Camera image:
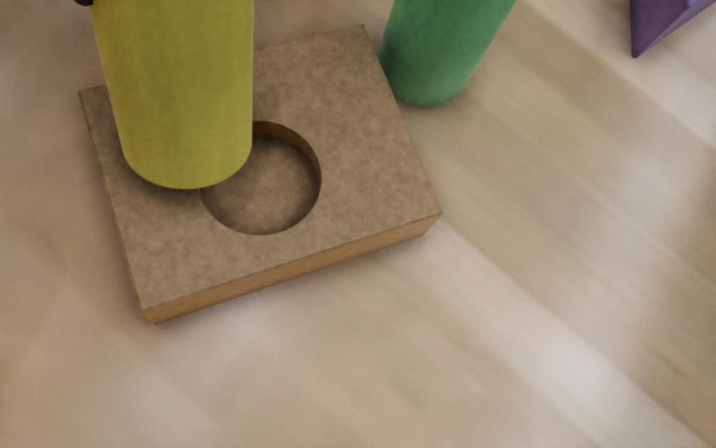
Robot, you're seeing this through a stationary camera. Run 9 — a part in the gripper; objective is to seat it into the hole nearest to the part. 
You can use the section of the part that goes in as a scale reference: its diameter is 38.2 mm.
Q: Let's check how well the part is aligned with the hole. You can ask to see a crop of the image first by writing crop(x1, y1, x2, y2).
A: crop(0, 0, 440, 440)
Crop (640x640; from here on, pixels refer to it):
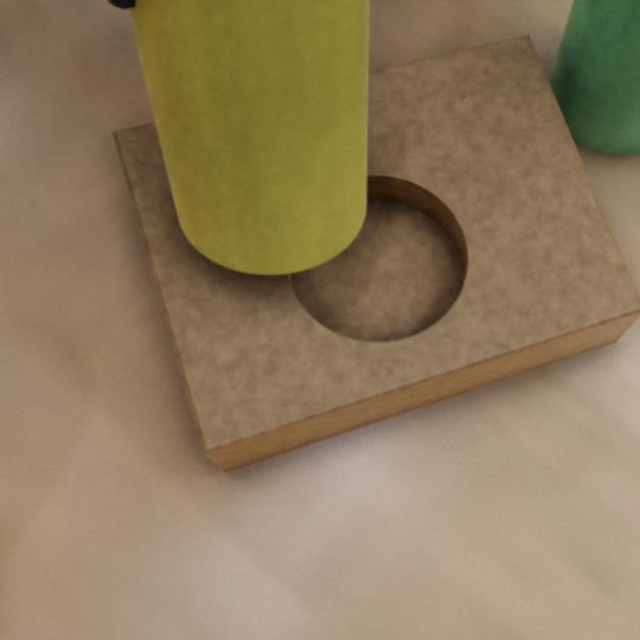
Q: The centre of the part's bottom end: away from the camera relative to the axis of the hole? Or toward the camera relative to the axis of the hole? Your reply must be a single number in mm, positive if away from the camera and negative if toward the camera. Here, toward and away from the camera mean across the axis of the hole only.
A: 10.5
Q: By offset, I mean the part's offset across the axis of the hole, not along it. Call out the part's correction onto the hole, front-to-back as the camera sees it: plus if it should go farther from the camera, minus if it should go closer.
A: -10.5 mm
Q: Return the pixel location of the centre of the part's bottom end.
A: (274, 207)
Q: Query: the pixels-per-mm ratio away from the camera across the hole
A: 4.2
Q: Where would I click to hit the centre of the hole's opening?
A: (378, 256)
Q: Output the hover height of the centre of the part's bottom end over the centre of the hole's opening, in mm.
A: 8.2 mm
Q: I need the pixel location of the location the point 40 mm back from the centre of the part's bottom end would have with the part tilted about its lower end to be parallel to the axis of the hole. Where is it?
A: (248, 106)
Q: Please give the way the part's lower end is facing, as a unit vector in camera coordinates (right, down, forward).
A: [-0.14, 0.58, 0.80]
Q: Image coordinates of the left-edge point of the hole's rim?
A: (286, 267)
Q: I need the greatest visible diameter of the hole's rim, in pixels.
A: 182 px
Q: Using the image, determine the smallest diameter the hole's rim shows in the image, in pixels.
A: 166 px
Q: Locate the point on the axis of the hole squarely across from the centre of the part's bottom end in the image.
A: (378, 242)
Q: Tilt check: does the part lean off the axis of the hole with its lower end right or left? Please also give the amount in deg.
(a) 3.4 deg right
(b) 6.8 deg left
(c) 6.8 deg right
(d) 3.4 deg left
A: d
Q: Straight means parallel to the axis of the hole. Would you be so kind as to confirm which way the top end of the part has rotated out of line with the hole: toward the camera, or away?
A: Away
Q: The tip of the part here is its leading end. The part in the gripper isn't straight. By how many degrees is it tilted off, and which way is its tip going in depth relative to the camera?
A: 18.3°, tip toward the camera
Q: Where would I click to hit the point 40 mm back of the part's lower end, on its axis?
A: (256, 48)
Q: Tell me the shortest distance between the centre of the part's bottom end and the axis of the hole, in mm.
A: 22.8 mm
